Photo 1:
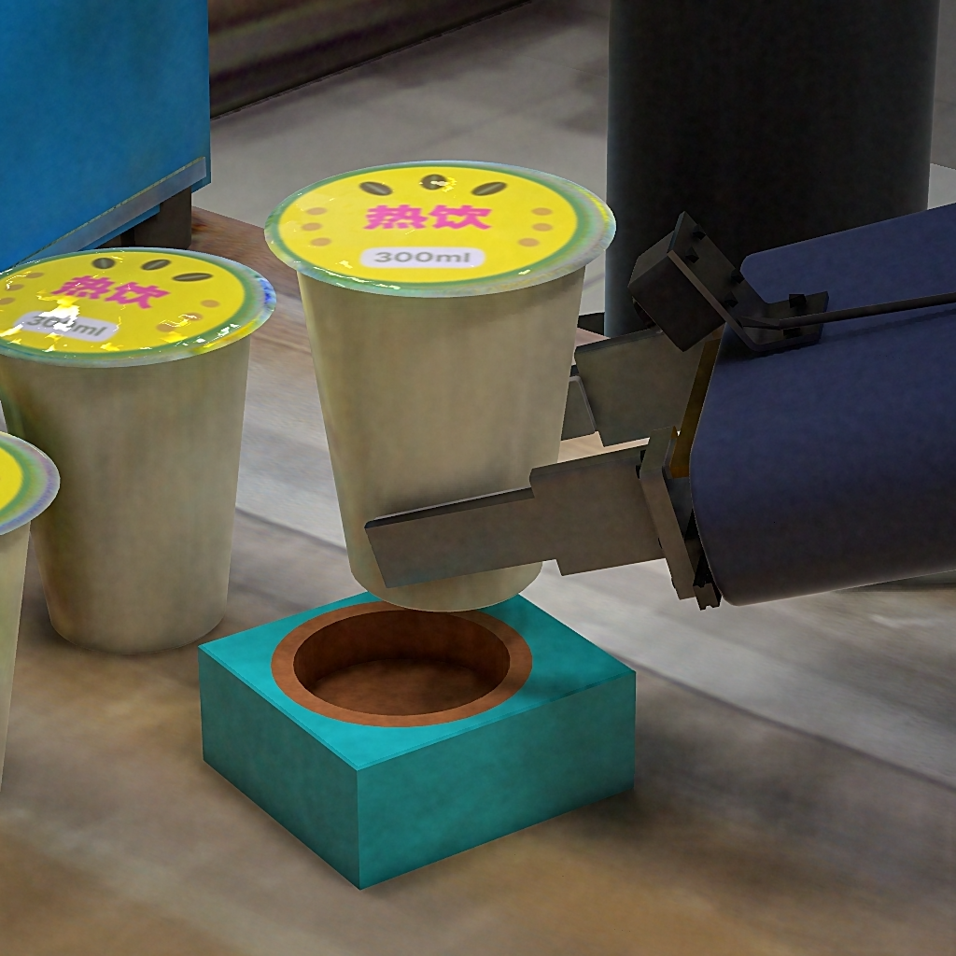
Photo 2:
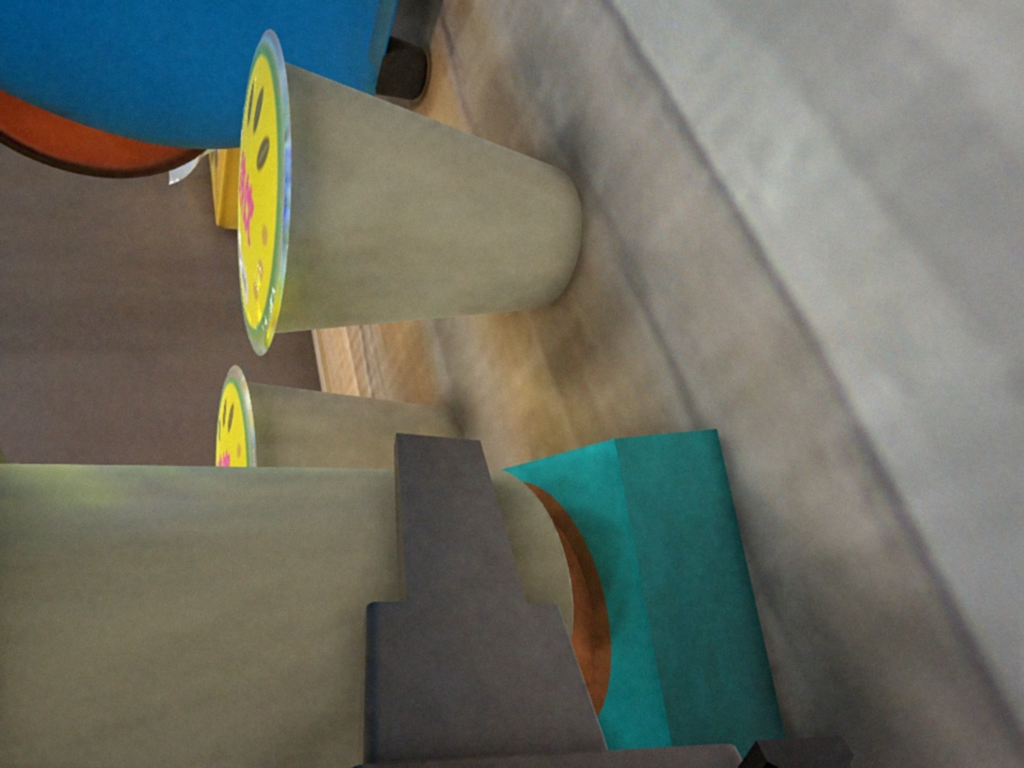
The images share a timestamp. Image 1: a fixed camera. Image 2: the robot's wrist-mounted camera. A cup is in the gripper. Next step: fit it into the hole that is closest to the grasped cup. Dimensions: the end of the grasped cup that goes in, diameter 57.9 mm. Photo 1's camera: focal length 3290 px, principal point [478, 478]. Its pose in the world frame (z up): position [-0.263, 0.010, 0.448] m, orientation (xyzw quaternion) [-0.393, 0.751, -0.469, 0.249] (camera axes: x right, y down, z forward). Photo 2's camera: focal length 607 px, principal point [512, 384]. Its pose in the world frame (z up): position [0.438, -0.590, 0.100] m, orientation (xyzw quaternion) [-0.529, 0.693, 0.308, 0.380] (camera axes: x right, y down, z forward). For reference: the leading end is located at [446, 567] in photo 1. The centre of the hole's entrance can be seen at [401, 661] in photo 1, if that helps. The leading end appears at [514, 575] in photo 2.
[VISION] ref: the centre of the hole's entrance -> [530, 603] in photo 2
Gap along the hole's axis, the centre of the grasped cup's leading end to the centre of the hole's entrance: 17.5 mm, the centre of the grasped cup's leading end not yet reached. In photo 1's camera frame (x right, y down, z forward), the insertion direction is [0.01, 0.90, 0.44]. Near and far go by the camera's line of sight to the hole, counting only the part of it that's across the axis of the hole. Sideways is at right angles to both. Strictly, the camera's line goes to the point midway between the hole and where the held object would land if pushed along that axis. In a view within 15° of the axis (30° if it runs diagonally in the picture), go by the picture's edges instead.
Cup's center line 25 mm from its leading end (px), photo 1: [445, 488]
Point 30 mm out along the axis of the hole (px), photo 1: [400, 565]
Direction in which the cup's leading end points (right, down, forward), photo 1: [0.01, 0.89, 0.46]
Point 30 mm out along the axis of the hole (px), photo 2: [439, 627]
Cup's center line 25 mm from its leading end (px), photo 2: [423, 597]
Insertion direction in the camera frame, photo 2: [0.85, -0.03, 0.52]
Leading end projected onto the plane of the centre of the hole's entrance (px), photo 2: [568, 563]
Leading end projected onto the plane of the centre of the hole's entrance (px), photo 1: [447, 621]
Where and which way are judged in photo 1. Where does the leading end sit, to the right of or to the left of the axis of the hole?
Right
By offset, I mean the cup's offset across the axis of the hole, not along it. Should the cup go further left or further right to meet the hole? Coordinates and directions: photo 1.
left
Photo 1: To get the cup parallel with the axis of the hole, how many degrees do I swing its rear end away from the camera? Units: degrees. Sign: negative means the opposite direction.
+1
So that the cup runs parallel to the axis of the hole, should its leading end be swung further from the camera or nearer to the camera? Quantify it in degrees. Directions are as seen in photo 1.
1 degree nearer
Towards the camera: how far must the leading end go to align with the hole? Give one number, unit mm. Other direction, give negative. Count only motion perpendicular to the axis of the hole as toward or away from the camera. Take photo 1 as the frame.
+23
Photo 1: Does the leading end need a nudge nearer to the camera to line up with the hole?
Yes
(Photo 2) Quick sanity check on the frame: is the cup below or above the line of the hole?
Above
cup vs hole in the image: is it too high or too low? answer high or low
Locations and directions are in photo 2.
high
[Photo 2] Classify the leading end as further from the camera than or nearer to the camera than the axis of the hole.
Nearer
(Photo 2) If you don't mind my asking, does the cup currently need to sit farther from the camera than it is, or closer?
farther
